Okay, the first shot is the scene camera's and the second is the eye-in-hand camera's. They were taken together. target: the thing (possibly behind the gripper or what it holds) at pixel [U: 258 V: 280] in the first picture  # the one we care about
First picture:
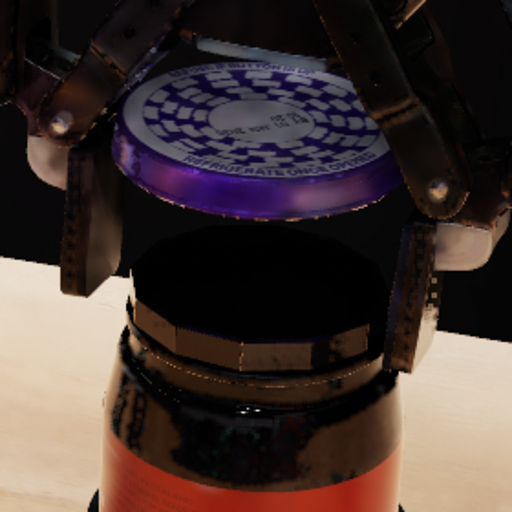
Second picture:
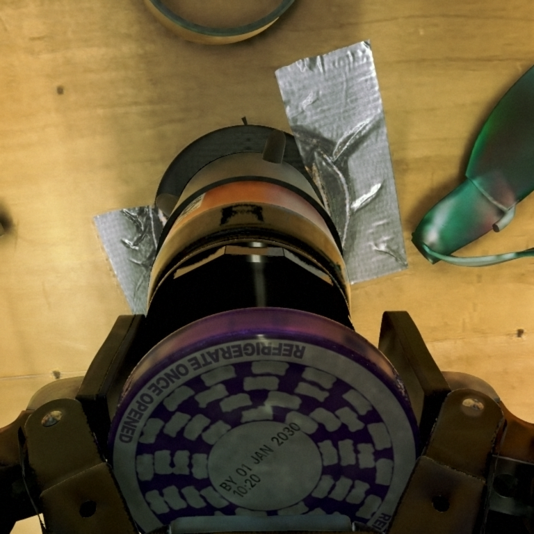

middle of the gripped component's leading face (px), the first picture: (259, 153)
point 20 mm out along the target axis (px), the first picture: (263, 201)
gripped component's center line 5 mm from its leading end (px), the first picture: (260, 133)
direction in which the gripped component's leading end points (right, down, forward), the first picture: [-0.01, 0.89, 0.45]
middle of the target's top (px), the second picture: (250, 352)
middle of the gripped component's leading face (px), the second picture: (264, 440)
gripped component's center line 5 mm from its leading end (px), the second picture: (264, 456)
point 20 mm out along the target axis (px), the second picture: (249, 396)
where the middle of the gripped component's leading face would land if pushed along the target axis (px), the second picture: (262, 366)
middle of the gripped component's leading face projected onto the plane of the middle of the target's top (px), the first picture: (252, 268)
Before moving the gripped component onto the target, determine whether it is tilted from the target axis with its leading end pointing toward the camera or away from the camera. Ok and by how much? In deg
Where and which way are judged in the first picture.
1 degree away
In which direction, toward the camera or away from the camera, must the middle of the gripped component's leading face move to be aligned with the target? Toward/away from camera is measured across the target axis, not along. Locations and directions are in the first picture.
toward
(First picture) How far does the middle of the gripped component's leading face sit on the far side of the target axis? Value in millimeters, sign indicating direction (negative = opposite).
5.7
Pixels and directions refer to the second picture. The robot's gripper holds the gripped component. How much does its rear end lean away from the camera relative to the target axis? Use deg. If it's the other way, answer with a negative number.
-1
